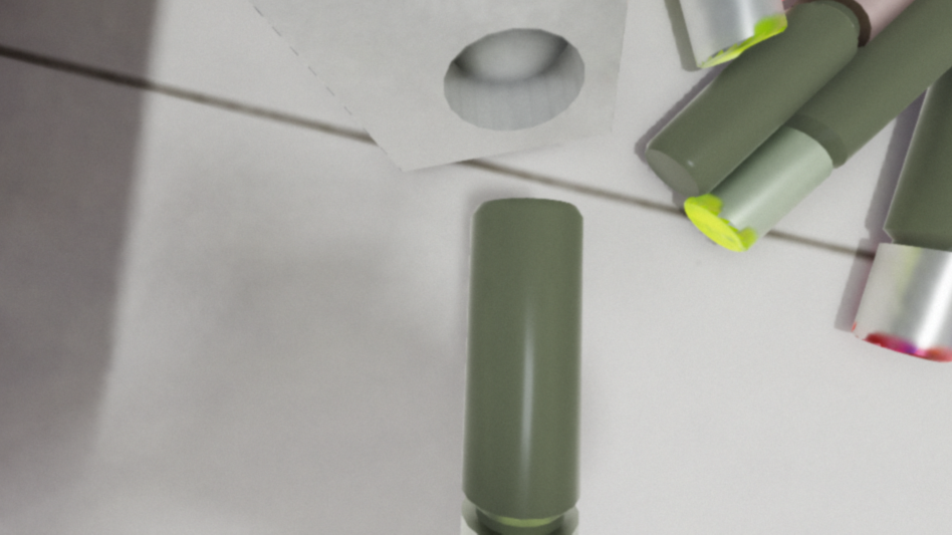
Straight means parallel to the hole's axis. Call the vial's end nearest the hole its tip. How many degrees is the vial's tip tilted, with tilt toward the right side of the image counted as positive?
8°
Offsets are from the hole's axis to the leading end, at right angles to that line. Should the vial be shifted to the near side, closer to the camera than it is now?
Yes
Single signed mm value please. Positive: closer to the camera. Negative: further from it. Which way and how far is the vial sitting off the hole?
-15
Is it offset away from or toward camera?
Away
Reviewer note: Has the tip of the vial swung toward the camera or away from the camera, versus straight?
The tip has swung 13° toward the camera.
